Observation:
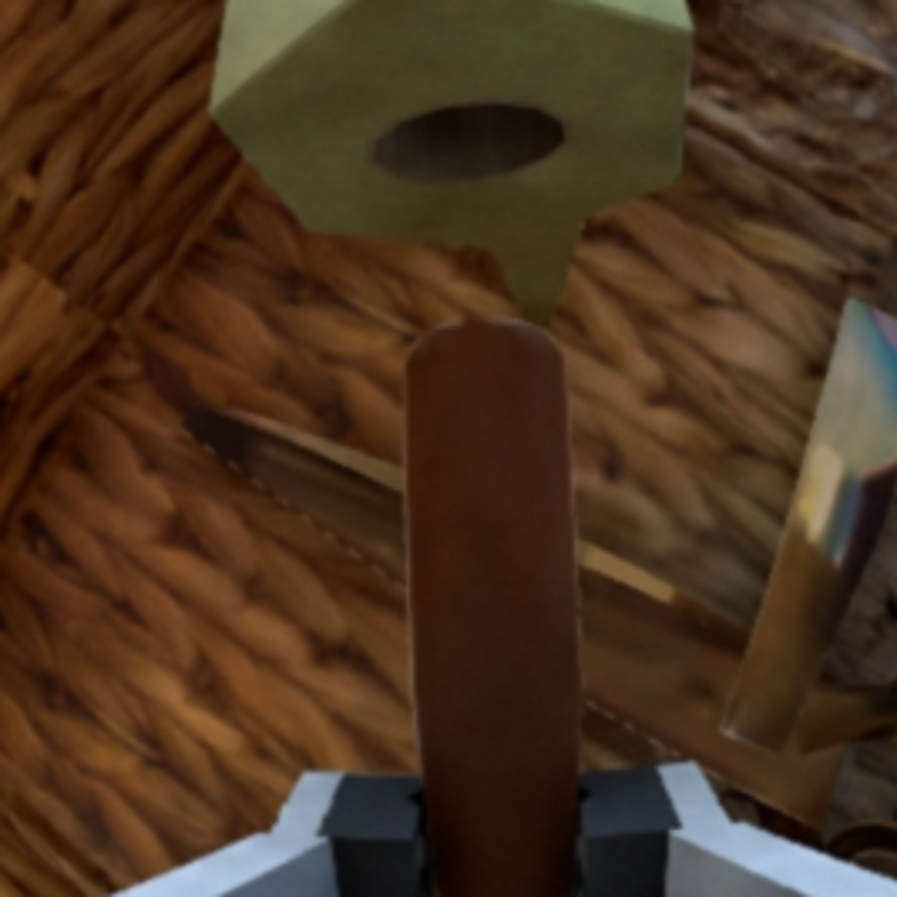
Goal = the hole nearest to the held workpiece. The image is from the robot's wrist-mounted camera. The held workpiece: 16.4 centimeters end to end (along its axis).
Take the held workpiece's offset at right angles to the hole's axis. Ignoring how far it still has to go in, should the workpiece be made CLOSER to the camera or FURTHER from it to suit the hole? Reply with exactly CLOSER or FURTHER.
FURTHER
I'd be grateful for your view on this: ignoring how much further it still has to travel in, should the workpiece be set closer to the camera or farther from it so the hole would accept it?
farther
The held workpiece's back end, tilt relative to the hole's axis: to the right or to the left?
left
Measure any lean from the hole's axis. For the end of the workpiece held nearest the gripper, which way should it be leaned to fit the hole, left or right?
right
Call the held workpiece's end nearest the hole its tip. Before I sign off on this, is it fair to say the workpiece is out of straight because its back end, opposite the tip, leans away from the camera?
Yes
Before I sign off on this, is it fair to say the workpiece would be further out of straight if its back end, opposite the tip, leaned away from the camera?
Yes
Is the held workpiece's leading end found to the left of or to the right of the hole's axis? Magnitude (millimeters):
right, 0.4 mm
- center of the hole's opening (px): [466, 144]
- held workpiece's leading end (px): [481, 323]
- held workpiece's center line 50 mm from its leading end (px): [498, 782]
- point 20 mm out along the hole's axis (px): [476, 297]
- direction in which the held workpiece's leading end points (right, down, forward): [-0.03, -1.00, -0.04]
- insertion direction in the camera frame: [-0.07, -0.97, 0.22]
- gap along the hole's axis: 24.7 mm
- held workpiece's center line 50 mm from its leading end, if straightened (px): [515, 830]
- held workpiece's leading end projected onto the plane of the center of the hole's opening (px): [468, 123]
